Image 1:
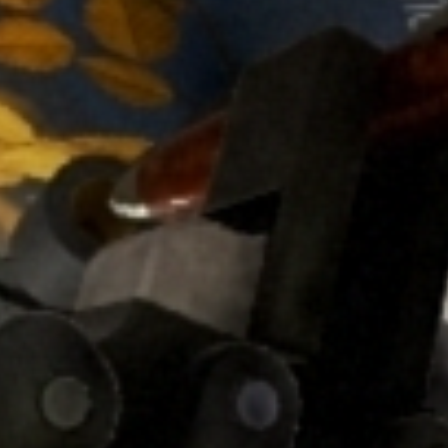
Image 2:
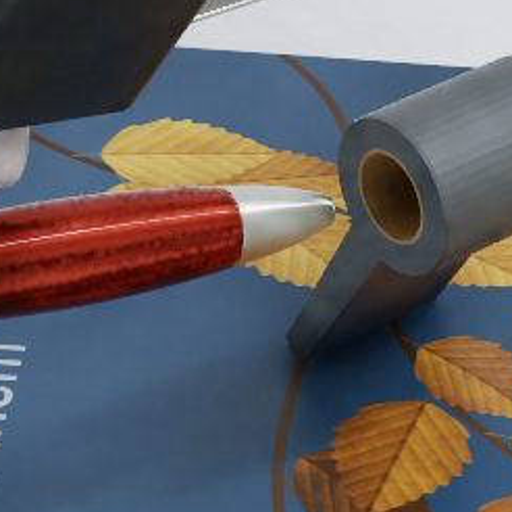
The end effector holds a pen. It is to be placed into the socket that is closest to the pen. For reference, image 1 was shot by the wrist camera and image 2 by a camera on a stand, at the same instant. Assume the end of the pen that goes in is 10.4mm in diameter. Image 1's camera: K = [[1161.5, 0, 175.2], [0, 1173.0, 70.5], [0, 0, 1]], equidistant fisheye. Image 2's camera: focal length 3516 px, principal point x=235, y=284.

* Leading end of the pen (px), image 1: x=119, y=201
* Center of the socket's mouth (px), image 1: x=105, y=210
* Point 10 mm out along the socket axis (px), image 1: x=124, y=189
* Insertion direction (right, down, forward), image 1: [-0.38, 0.44, 0.81]
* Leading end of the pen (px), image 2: x=329, y=209
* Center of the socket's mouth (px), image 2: x=390, y=197
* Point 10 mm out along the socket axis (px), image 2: x=329, y=224
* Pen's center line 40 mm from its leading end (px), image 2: x=44, y=258
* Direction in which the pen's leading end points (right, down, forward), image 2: [0.87, -0.16, 0.47]
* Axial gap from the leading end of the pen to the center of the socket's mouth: 10.5 mm
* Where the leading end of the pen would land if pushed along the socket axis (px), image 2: x=393, y=181
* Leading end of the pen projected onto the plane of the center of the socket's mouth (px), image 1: x=99, y=222
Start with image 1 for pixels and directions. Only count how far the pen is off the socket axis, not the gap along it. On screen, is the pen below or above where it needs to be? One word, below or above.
below
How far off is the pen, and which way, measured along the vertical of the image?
2.4 mm toward the bottom
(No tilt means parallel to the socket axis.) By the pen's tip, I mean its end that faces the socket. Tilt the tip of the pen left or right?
Right
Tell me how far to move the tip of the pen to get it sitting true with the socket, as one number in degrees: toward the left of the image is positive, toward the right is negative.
-7°
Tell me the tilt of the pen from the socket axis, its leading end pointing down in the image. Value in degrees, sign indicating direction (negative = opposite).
-10
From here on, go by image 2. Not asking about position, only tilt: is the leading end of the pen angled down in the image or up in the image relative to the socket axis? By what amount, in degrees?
Down, 12 degrees
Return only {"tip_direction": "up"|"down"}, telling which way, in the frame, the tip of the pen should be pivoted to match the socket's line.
{"tip_direction": "up"}
